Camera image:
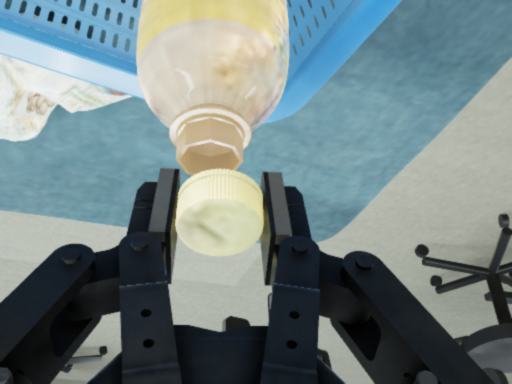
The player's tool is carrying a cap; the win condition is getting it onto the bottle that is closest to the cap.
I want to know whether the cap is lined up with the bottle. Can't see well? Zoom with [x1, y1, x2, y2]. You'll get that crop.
[120, 90, 310, 280]
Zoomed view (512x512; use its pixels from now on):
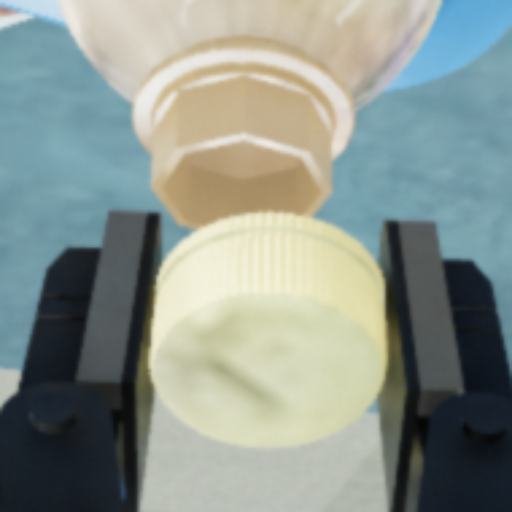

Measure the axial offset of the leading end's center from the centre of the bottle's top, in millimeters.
18.8

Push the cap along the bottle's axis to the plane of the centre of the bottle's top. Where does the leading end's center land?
(271, 183)

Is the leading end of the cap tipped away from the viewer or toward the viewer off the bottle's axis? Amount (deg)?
14 degrees away

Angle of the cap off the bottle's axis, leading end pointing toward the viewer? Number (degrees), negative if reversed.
-14

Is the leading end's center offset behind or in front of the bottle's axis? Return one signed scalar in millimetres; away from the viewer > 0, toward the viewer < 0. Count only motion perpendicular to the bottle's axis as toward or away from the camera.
-1.8

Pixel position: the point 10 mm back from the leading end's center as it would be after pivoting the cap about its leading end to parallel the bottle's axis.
(269, 364)

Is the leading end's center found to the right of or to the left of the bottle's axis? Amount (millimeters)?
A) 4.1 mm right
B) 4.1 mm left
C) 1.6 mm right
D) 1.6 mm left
A

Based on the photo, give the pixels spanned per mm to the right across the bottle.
7.2

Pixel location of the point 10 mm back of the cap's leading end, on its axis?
(270, 353)

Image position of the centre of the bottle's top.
(241, 190)

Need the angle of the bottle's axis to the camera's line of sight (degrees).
54

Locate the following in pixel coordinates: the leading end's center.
(270, 298)

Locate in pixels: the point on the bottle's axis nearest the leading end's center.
(238, 304)

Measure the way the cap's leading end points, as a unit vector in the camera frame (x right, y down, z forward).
[-0.04, -0.69, 0.73]
